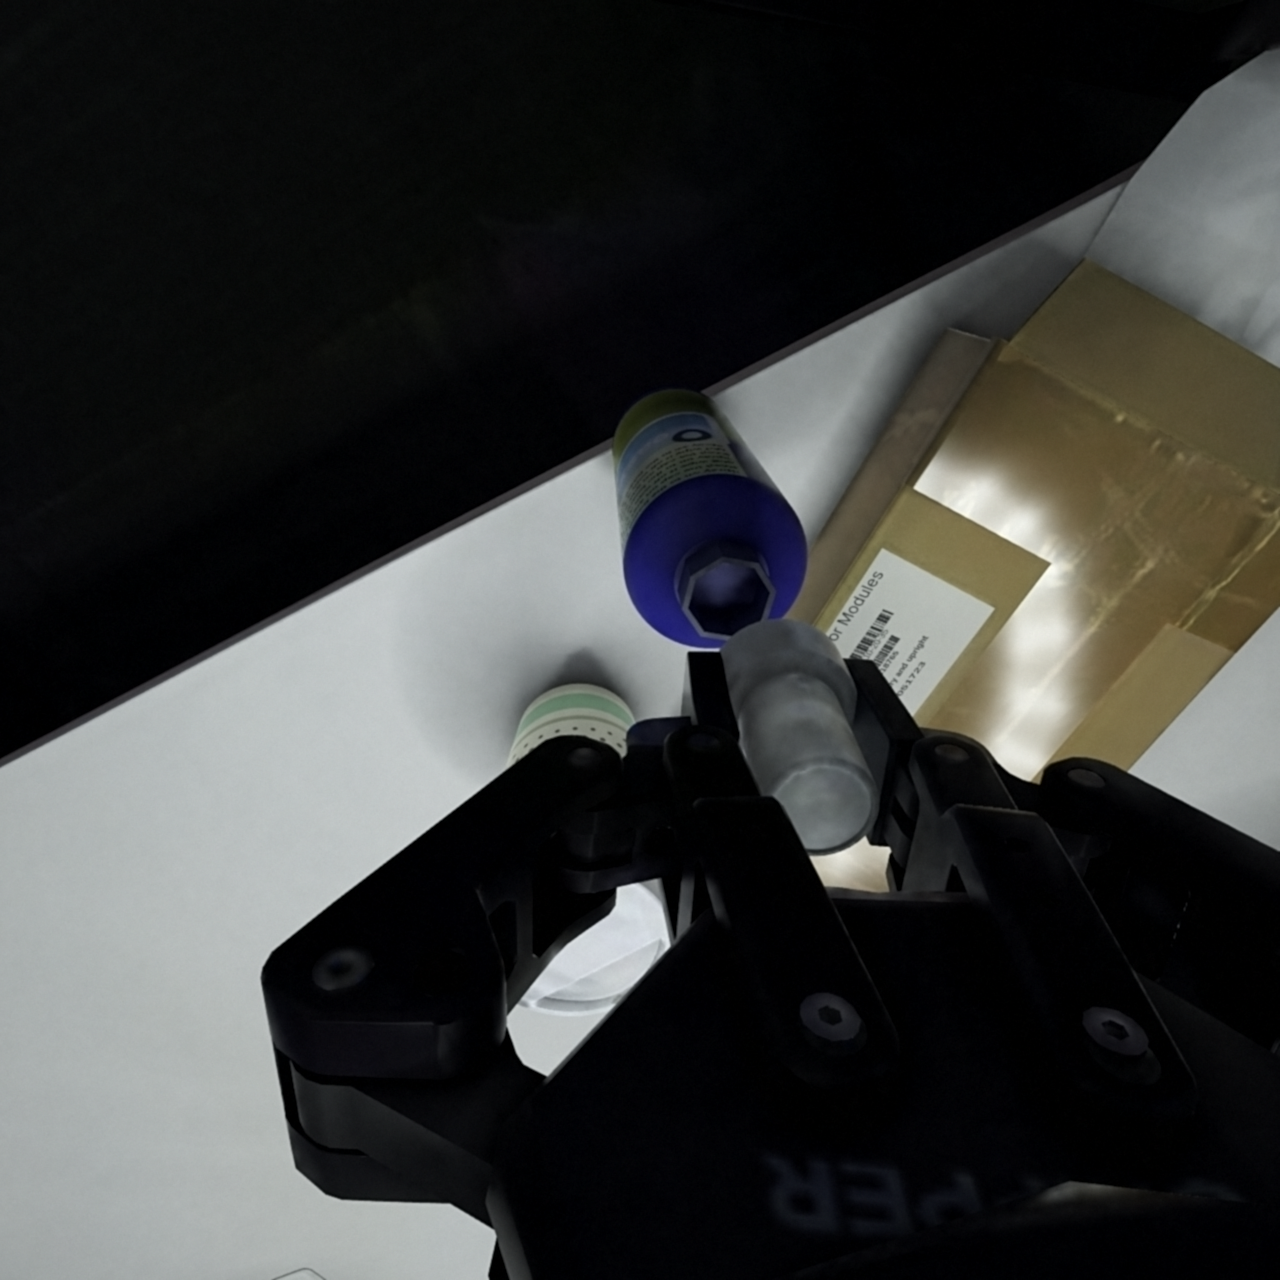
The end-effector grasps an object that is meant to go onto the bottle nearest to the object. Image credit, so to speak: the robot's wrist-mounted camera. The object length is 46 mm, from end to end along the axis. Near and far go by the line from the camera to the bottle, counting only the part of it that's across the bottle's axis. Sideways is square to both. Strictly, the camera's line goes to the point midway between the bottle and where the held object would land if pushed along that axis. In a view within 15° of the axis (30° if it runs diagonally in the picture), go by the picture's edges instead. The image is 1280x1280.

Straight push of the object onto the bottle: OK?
Not yet. Swing the object's tail end 4 degrees away from the camera, pivoting on its leading end. Move the object 3.1 mm left and 4.9 mm toward the camera. Then guide it straight on.
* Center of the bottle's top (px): [729, 600]
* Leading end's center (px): [776, 680]
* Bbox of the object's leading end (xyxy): [708, 618, 844, 738]
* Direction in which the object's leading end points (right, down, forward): [-0.01, -0.41, 0.91]
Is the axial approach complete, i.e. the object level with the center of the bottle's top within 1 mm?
No
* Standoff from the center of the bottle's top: 33.7 mm
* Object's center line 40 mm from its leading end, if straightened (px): [826, 801]
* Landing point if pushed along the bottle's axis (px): [747, 612]
